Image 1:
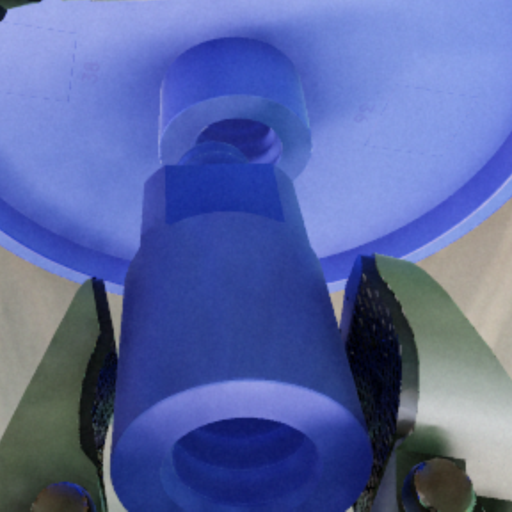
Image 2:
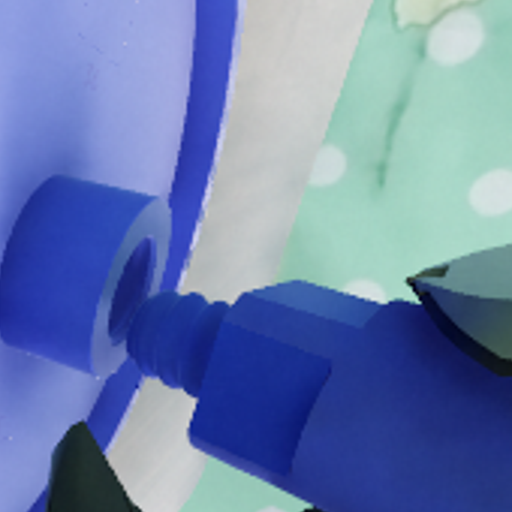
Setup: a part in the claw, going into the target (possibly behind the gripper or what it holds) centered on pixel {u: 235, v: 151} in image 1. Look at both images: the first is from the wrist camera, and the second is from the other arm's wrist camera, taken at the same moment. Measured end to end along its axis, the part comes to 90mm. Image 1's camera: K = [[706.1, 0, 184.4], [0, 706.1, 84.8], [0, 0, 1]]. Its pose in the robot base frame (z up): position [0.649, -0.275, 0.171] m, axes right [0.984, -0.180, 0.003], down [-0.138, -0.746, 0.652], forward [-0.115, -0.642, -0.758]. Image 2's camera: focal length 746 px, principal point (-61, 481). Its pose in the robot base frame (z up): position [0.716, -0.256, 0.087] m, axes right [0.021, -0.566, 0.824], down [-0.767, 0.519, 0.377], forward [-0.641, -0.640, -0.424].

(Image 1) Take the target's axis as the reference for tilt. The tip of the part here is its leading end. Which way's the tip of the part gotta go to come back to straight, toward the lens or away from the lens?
Toward
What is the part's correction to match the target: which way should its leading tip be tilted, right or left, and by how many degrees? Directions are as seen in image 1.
Right, 2 degrees
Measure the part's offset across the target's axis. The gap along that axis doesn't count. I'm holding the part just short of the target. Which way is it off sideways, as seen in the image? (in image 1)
Left.
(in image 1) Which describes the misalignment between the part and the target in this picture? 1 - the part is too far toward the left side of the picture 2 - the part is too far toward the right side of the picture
1
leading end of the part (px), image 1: (211, 166)
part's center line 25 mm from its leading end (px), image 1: (217, 222)
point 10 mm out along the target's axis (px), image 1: (238, 177)
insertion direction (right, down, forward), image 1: [0.00, -0.65, 0.76]
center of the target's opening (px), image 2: (132, 292)
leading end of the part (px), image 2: (146, 326)
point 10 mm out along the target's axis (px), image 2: (172, 303)
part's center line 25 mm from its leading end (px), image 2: (240, 362)
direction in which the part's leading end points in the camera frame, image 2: [-0.67, -0.44, 0.60]
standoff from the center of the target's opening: 5.4 mm
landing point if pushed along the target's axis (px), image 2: (125, 320)
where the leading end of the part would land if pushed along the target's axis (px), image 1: (210, 152)
